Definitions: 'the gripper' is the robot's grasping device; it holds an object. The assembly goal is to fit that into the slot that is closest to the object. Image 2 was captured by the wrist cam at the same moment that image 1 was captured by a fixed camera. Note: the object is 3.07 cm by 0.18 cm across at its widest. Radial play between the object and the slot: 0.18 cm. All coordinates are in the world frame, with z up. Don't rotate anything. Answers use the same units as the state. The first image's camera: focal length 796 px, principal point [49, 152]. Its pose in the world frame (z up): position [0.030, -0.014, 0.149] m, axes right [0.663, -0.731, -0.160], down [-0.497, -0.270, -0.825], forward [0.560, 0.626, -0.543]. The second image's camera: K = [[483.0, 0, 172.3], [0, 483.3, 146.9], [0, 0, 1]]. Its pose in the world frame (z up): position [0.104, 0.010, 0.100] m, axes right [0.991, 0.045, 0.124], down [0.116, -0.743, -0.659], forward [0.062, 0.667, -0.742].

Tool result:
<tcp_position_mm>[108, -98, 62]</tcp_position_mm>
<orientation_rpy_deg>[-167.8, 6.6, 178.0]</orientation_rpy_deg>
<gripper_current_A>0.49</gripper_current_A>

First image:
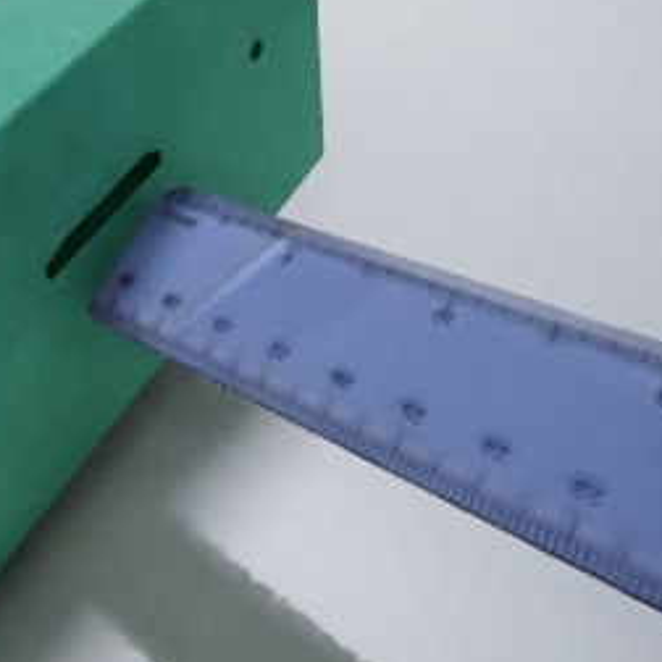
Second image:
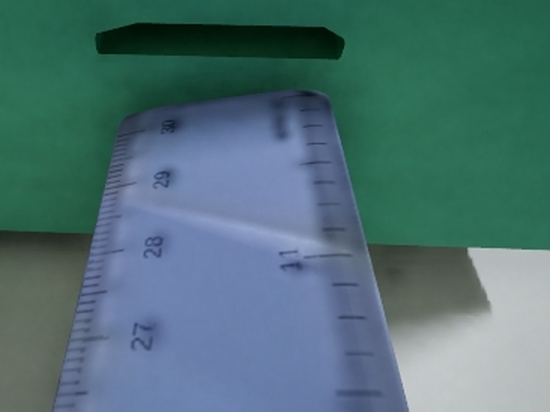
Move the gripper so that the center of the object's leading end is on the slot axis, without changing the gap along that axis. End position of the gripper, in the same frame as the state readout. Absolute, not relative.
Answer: [107, -98, 71]
